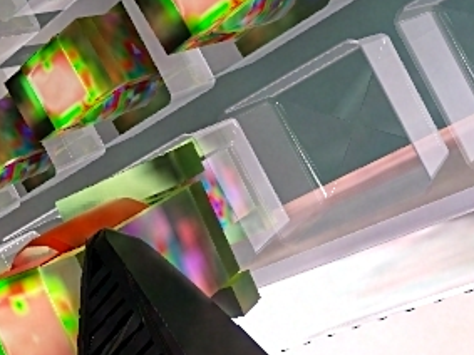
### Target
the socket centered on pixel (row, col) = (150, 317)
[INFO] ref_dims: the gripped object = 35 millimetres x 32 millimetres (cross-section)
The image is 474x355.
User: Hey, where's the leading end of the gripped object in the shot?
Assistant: [174, 234]
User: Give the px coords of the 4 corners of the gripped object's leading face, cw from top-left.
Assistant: [102, 189], [194, 150], [253, 283], [157, 309]
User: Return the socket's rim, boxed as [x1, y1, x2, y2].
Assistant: [213, 34, 437, 250]
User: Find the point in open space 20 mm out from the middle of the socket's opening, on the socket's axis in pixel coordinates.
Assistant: [289, 170]
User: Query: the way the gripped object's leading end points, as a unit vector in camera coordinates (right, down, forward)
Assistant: [0.55, -0.31, 0.77]
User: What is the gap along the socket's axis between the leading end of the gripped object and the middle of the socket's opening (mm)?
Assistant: 40.5 mm
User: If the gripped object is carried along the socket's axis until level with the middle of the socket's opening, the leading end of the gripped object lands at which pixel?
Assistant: [246, 186]
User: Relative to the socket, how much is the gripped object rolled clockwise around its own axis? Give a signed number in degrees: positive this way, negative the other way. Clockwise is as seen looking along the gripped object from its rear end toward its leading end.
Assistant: 5
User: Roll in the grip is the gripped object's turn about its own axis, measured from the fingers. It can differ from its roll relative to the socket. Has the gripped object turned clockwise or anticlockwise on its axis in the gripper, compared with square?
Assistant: clockwise
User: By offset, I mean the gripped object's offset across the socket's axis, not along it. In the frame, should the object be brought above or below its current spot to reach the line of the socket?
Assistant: Above
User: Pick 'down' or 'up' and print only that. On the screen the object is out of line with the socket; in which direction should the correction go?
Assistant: up
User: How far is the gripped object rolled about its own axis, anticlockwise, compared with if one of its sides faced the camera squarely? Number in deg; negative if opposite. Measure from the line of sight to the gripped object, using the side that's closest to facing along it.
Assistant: -13
